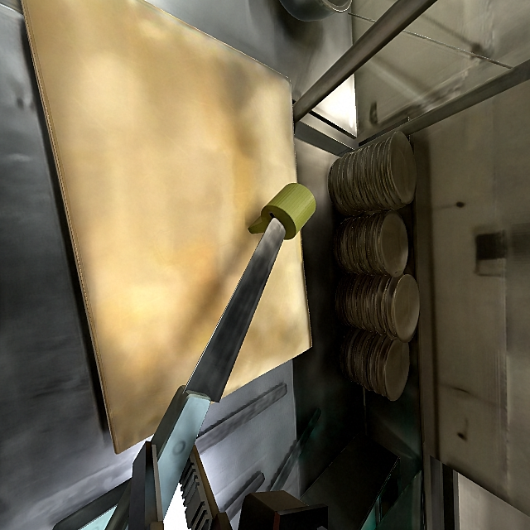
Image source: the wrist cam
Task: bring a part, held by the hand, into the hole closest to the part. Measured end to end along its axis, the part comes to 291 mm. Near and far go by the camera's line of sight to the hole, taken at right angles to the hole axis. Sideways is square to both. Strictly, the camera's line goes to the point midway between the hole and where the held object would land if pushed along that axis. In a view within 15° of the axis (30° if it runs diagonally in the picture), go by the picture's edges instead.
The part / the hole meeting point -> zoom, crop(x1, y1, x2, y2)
crop(210, 170, 340, 300)
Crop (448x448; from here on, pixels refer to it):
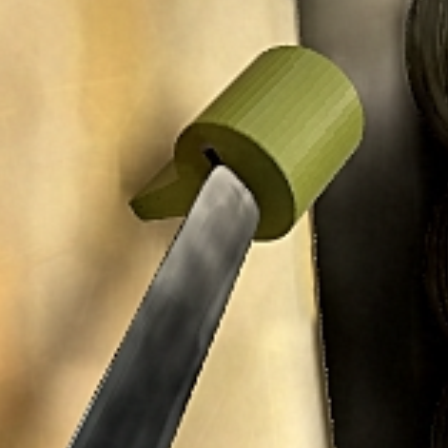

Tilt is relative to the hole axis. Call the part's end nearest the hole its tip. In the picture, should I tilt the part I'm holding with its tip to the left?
No

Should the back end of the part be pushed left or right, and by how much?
Left, 14°

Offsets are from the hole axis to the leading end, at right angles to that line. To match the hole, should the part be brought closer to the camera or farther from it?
Farther
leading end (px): [240, 183]
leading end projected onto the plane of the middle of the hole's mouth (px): [246, 177]
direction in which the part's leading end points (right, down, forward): [0.36, -0.83, 0.43]
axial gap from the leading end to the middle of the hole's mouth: 3.1 mm
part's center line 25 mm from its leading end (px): [213, 244]
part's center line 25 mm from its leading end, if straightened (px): [195, 234]

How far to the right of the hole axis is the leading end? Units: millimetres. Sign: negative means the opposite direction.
+1.4

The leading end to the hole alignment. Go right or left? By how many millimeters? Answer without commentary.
1.4 mm left
